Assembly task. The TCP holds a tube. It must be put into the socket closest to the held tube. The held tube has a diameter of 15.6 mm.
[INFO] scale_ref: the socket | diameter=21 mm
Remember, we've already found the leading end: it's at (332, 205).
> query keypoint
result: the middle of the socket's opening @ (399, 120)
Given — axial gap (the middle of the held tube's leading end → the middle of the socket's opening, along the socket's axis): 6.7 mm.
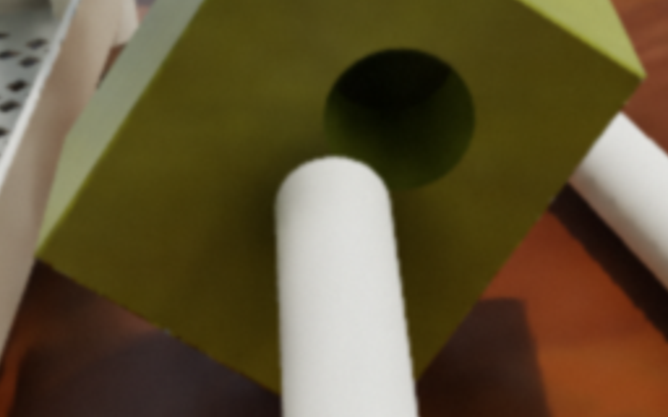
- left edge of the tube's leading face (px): (275, 211)
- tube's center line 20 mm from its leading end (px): (339, 287)
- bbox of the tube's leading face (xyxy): [275, 156, 389, 253]
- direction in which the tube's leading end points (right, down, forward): [-0.04, -0.50, 0.86]
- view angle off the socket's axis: 21°
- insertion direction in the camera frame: [-0.01, -0.37, 0.93]
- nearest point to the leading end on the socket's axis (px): (401, 138)
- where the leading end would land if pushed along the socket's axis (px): (331, 186)

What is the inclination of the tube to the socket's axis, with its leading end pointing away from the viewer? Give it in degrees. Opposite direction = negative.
-9

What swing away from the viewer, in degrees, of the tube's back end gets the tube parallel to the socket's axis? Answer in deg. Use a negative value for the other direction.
-9

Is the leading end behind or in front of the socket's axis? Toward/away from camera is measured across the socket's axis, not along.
behind

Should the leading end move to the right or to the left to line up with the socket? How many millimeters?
10.3 mm right
